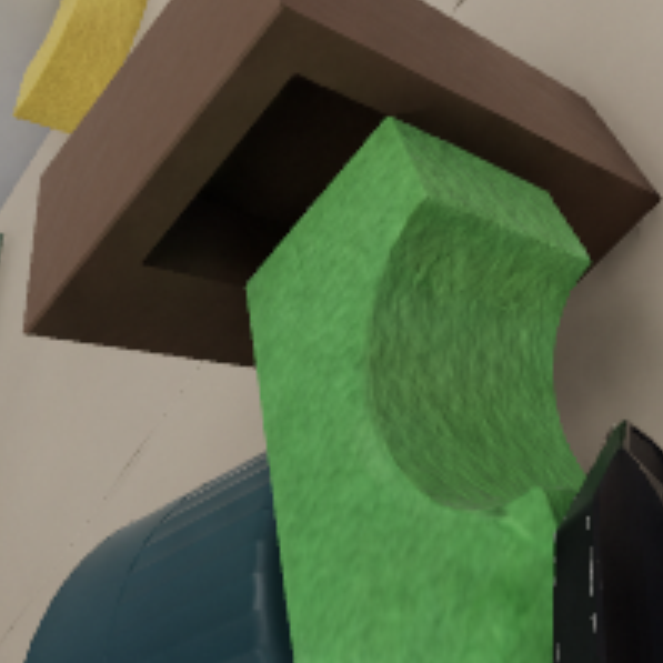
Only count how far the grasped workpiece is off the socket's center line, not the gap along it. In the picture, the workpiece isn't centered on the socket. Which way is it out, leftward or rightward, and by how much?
Rightward, 15.0 mm

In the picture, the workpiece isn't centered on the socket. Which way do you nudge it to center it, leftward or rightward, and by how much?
Leftward, 15.0 mm

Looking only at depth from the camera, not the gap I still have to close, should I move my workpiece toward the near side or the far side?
Toward the near side.

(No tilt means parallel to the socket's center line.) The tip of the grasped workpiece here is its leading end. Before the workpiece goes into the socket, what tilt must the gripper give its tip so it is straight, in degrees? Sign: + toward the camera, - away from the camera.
+2°

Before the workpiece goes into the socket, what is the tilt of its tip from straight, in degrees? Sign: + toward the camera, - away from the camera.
-2°
